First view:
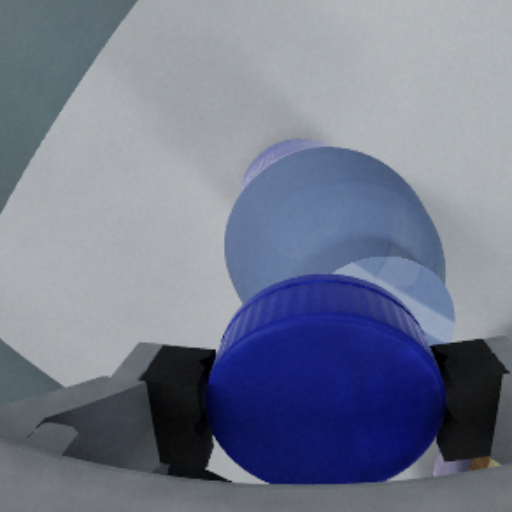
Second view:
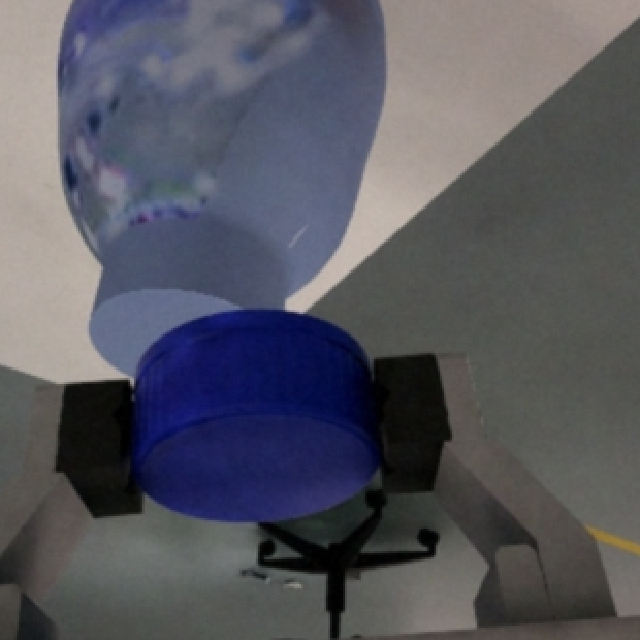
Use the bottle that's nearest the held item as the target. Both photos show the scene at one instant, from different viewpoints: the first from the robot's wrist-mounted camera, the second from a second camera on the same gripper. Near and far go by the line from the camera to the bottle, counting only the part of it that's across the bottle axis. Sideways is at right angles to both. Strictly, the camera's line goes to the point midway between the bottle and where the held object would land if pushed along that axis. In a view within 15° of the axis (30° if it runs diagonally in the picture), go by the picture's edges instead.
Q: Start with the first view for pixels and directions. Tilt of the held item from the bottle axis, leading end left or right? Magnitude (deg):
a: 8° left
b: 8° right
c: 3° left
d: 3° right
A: b
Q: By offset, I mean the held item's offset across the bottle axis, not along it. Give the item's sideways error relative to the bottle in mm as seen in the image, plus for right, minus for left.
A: -14 mm
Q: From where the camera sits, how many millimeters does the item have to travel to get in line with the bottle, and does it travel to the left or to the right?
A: 14 mm, to the right
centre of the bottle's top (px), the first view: (380, 330)
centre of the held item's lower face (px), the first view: (323, 366)
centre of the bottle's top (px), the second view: (185, 346)
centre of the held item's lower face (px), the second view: (254, 381)
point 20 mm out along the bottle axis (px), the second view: (170, 444)
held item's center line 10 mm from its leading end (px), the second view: (256, 432)
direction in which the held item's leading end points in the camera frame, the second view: [-0.07, -0.82, 0.57]
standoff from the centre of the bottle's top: 9 mm
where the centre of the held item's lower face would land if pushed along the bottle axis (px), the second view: (258, 339)
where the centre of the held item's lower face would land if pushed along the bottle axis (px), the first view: (317, 347)
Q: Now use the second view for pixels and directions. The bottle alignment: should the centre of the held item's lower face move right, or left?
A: left
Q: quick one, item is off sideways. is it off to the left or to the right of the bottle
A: to the right
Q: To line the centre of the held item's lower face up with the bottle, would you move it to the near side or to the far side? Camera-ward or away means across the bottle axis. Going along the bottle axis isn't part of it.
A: far side
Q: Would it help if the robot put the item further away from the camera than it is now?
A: Yes
